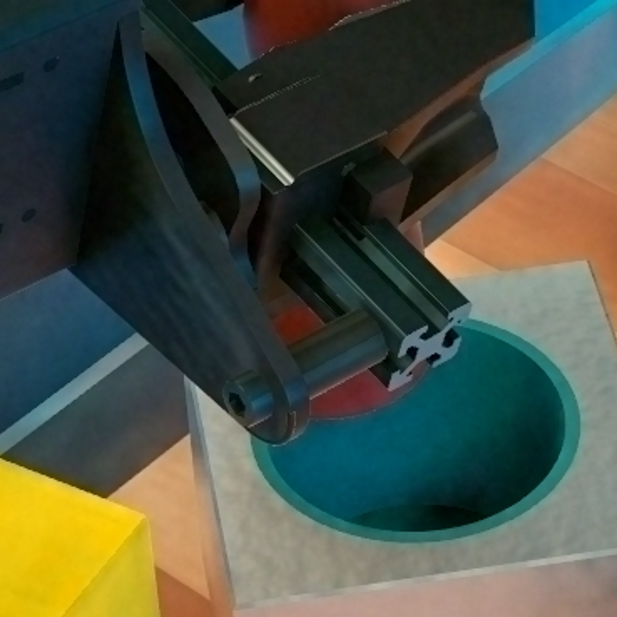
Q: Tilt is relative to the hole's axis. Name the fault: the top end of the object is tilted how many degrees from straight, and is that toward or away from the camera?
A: 3 degrees toward the camera

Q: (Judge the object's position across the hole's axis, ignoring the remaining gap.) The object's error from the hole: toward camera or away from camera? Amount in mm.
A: Away from camera, 8.8 mm.

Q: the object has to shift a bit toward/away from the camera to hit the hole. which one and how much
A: toward, 8.8 mm

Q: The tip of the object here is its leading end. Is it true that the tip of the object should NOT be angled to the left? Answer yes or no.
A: yes

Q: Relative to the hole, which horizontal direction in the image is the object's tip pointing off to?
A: Left

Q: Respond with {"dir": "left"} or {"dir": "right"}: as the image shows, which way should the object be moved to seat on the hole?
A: {"dir": "right"}
